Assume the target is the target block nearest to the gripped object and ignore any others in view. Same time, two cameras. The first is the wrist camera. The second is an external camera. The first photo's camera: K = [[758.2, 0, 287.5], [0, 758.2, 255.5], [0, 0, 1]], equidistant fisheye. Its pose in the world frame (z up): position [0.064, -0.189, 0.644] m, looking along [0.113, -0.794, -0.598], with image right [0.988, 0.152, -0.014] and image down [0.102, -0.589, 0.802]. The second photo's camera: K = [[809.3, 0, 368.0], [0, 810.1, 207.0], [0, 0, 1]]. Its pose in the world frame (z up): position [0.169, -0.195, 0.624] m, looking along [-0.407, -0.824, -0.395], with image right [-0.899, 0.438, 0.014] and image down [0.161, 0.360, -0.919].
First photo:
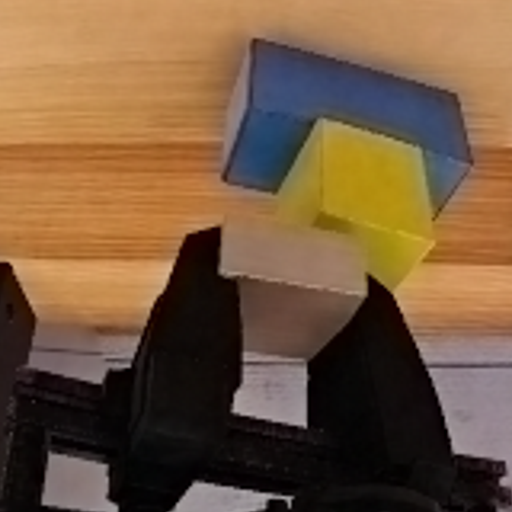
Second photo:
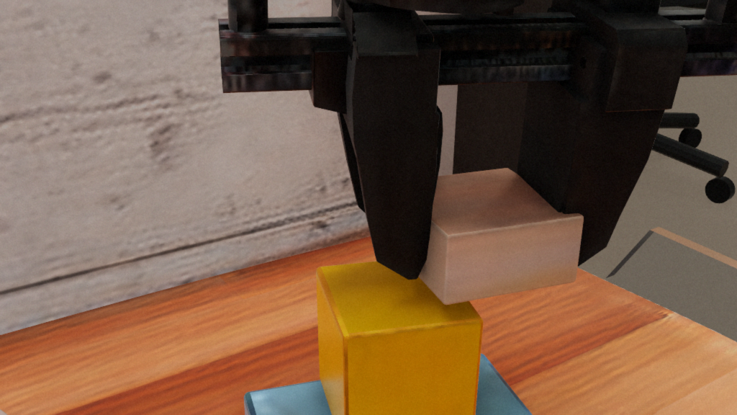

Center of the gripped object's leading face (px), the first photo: x=279, y=264
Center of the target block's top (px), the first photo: x=353, y=265
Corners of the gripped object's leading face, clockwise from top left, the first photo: x=225, y=211, x=365, y=236, x=324, y=308, x=201, y=289
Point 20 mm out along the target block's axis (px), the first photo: x=356, y=341
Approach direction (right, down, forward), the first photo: [0.01, -0.80, 0.60]
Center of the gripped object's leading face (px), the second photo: x=476, y=262
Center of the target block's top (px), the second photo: x=395, y=290
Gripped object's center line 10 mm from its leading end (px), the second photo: x=479, y=218
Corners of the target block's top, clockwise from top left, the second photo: x=314, y=265, x=437, y=253, x=485, y=319, x=342, y=336
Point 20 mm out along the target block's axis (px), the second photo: x=397, y=201
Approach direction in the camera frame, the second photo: [-0.01, 0.92, 0.39]
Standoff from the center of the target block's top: 4 mm
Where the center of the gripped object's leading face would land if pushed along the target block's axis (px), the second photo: x=475, y=281
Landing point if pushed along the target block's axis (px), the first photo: x=279, y=247
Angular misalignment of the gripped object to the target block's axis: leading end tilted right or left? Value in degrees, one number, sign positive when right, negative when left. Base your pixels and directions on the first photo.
1
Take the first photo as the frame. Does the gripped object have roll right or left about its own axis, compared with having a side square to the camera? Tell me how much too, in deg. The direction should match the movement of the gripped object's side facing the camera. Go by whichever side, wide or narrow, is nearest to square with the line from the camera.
Right, 13°
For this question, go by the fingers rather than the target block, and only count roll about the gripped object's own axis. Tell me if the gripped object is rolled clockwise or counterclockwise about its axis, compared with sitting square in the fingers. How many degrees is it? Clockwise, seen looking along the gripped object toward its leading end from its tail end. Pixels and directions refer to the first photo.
Counterclockwise, 9°
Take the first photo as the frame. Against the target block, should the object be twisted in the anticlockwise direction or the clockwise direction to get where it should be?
clockwise
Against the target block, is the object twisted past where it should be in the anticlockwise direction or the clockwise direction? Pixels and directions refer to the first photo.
anticlockwise
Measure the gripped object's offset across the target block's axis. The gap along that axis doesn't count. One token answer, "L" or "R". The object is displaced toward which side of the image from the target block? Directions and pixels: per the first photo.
L
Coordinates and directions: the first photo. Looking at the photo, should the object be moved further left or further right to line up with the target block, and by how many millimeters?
Further right, 16 mm
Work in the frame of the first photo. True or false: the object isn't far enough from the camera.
True
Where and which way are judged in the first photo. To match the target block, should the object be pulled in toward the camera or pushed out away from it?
Pushed out
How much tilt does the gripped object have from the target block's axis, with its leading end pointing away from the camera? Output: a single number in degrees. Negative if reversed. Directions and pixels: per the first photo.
-1
